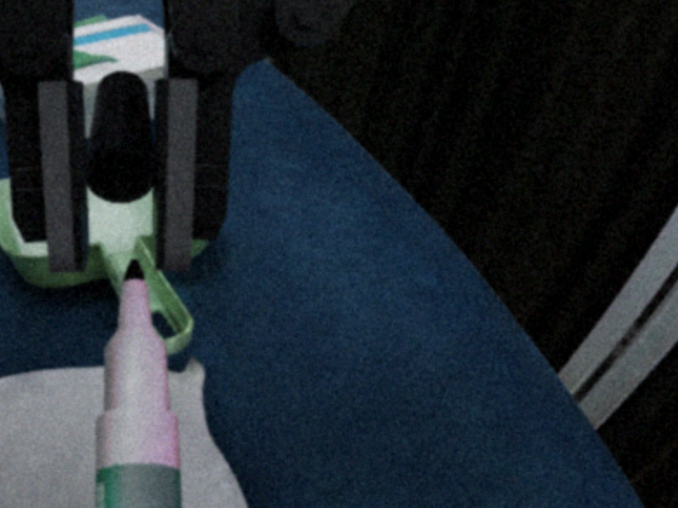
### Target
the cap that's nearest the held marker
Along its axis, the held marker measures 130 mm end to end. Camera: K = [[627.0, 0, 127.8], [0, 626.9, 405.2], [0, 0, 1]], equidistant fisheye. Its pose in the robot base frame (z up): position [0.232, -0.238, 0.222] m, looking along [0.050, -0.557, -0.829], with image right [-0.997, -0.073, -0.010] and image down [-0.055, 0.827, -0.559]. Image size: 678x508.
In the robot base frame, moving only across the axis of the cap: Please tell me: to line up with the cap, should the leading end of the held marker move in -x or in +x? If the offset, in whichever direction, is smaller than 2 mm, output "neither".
+x
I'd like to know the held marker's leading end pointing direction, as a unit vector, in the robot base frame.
[0.08, -0.97, 0.23]
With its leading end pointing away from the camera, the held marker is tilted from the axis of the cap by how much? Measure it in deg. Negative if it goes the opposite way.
-14
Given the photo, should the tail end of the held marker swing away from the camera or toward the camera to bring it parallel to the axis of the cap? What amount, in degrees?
toward, 14°
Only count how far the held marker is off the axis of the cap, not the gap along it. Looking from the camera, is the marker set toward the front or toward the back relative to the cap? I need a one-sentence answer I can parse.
It is set toward the back.
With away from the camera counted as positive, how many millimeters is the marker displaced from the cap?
5.7 mm
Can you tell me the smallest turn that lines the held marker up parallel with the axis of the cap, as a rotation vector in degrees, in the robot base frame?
[14, 1, -1]
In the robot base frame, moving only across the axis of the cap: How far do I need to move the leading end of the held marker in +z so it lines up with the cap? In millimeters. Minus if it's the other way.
5.8
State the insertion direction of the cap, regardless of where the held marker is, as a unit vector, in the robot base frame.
[0.07, -1.00, -0.02]
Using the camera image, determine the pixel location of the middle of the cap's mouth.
(120,175)
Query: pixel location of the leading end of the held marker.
(133,261)
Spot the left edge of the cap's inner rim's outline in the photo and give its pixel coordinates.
(92,176)
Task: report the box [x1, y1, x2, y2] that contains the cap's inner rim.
[92, 152, 148, 198]
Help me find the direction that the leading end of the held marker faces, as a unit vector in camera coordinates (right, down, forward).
[-0.01, -0.93, 0.35]
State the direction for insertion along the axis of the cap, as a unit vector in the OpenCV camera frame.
[0.00, -0.82, 0.58]
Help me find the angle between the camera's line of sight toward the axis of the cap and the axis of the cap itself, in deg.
34°
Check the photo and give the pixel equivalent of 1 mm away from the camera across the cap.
3.7
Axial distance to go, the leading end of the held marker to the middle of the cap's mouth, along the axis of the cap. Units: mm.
22.4 mm
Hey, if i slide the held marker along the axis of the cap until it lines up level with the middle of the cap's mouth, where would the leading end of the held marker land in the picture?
(133,196)
